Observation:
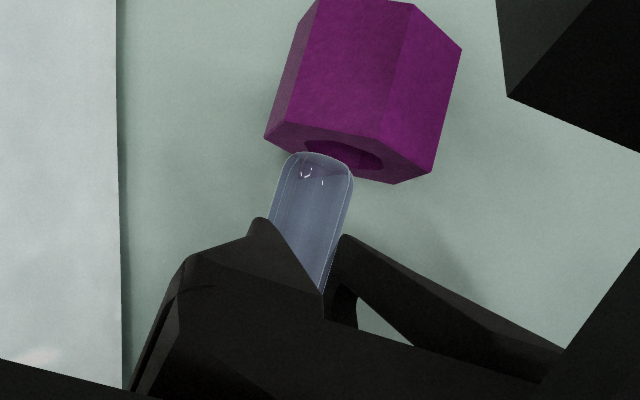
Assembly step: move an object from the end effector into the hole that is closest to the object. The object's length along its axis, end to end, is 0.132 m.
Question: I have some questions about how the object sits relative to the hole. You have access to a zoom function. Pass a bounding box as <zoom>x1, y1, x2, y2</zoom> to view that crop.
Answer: <zoom>220, 120, 420, 320</zoom>
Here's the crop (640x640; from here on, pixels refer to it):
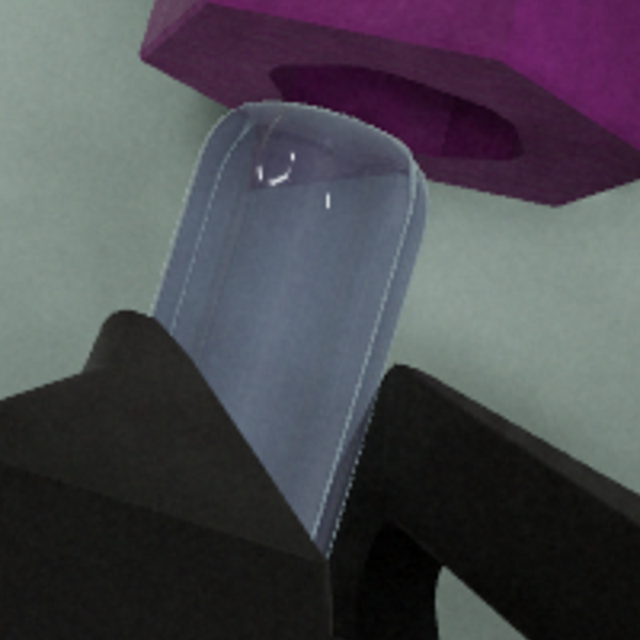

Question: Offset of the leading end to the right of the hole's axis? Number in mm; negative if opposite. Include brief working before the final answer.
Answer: Leading end at (333, 120), hole at (397, 113)
Gap along the axis ≈ 1.2 mm
Pushed straight in, it lands at (337, 107)
Its miss has a component of 59.2 px to the left
Scale that way ≈ 12.82 px/mm
Offset = 59.2 / 12.82 = 4.6 mm
Final answer: -4.6

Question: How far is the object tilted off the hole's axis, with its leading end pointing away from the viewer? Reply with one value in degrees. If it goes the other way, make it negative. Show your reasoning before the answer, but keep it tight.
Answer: Leading end at (333, 120)
20 mm back along its center line: (261, 363)
If it were straight, that would be at (264, 363)
The difference has a component of 0.5 px away from the viewer
At about 1.83 px/mm, that's 0.5 / 1.83 = 0.3 mm
Its tail end leans asin(0.3 / 20) = 1° that way, so its leading end points toward the viewer
Final answer: -1

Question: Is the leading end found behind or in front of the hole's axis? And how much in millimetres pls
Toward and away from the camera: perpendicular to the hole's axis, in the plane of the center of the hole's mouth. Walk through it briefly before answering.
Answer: Leading end at (333, 120), hole at (397, 113)
Gap along the axis ≈ 1.2 mm
Pushed straight in, it lands at (337, 107)
Its miss has a component of 9.6 px away from the viewer
Scale that way ≈ 3.33 px/mm
Offset = 9.6 / 3.33 = 2.9 mm
Final answer: behind, 2.9 mm
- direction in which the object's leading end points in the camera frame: [0.28, -0.94, 0.18]
